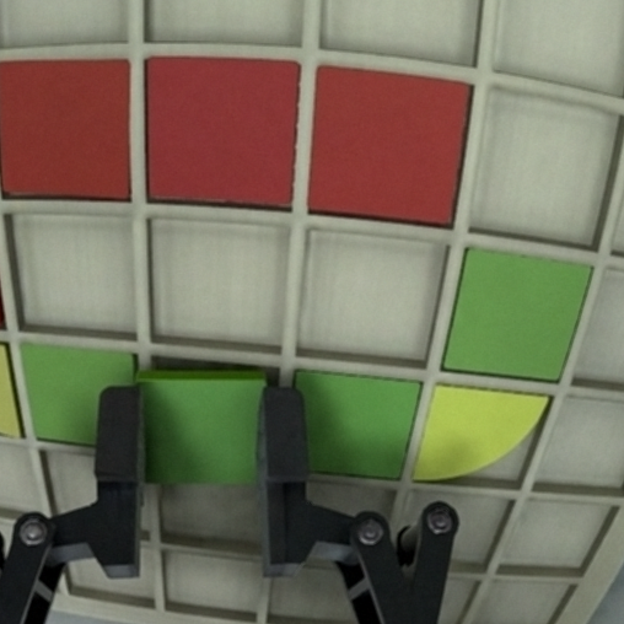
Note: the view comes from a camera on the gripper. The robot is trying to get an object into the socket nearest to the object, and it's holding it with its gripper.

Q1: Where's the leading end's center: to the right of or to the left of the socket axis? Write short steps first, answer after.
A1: Leading end at (200, 424), socket at (213, 414)
Gap along the axis ≈ 4.3 mm
Pushed straight in, it lands at (203, 412)
Its miss has a component of 10.2 px left
Scale that way ≈ 4.69 px/mm
Offset = 10.2 / 4.69 = 2.2 mm
=> left
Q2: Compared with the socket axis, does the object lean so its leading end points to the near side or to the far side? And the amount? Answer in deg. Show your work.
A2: If it were straight, the object would be seen about 38° from end-on
It's seen about 34° from end-on
Its rear end leans 38 - 34 = 4° to the near side, so its leading end points to the far side
=> 4° to the far side
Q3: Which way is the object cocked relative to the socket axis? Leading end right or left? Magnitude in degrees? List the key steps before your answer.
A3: Leading end at (200, 424)
10 mm back along its center line: (200, 453)
If it were straight, that would be at (191, 455)
The difference has a component of 8.4 px right
At about 5.12 px/mm, that's 8.4 / 5.12 = 1.6 mm
Its rear end leans asin(1.6 / 10) = 9° that way, so its leading end points left
=> 9° left
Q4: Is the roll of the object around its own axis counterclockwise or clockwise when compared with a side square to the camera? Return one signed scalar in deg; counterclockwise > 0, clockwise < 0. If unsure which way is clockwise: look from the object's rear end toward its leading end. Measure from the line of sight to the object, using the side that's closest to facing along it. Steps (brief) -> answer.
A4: Across its leading end, its midline runs from (138, 424) to (261, 424)
Square to the camera, that would run from (138, 426) to (261, 423)
So it's rolled about 1° clockwise
=> -1
